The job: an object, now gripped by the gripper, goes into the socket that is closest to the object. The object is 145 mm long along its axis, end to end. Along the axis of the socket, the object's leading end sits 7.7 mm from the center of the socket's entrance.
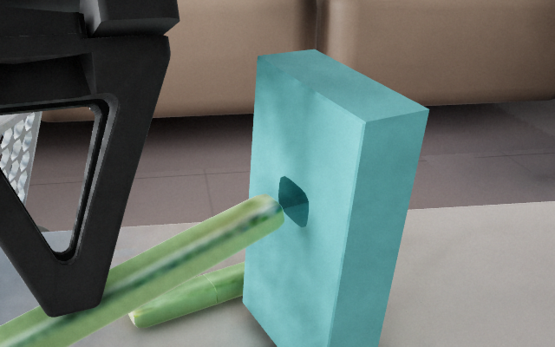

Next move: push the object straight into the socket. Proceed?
Not yet. Tilt the object's back end 12.5° up in the image and 7.7° closer to the camera, pivoting on its leading end. Then slide it straight in.
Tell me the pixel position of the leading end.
(276, 206)
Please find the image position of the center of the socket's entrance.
(293, 201)
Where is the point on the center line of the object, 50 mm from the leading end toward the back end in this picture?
(143, 278)
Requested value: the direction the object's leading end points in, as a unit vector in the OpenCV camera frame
[0.83, -0.42, 0.37]
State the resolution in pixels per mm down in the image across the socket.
2.9
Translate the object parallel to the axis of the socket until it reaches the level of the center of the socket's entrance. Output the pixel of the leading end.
(295, 202)
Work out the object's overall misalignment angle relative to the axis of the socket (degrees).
14.6°
